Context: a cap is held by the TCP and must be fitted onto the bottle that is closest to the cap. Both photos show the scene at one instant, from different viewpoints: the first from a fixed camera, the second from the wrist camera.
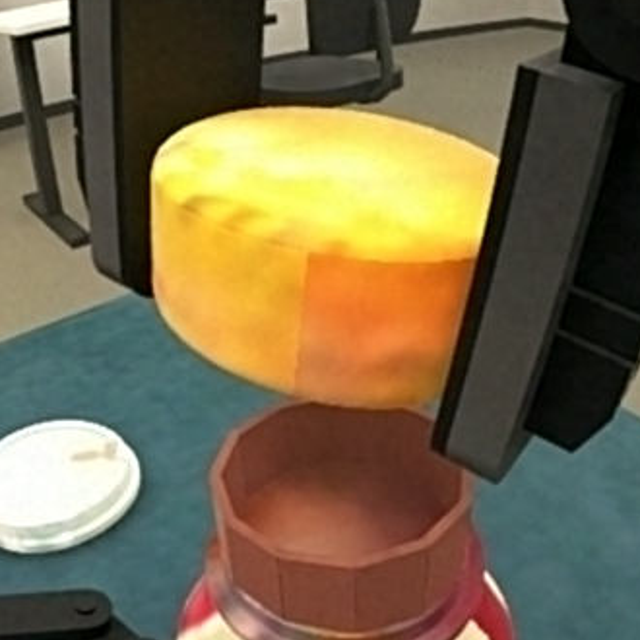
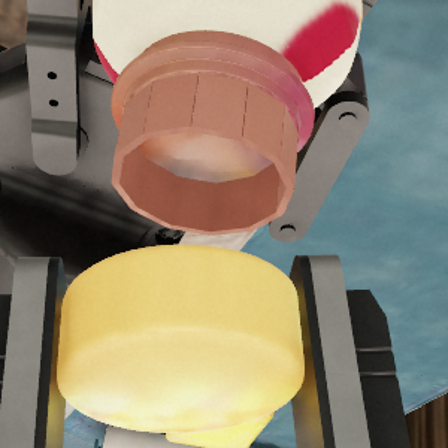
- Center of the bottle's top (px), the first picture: (342, 467)
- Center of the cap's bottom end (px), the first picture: (336, 301)
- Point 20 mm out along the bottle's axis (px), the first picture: (336, 328)
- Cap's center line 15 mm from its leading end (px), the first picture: (352, 173)
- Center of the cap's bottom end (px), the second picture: (182, 298)
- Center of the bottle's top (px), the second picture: (201, 187)
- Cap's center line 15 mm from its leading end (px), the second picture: (184, 382)
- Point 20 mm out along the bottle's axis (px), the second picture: (186, 283)
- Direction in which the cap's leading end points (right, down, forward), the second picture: [-0.06, -0.84, 0.55]
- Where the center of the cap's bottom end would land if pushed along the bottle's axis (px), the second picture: (200, 186)
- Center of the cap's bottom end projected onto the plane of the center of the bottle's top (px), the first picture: (342, 464)
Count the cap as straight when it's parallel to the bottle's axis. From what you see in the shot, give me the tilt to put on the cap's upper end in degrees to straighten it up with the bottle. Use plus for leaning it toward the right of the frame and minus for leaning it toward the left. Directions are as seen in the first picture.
-8.6°
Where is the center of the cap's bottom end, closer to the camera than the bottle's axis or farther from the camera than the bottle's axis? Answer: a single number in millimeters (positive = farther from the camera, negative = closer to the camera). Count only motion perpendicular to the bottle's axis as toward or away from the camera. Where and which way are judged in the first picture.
0.4
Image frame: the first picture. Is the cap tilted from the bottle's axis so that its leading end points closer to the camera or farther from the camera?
Farther
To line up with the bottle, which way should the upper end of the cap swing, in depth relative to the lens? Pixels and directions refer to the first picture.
Away from the lens
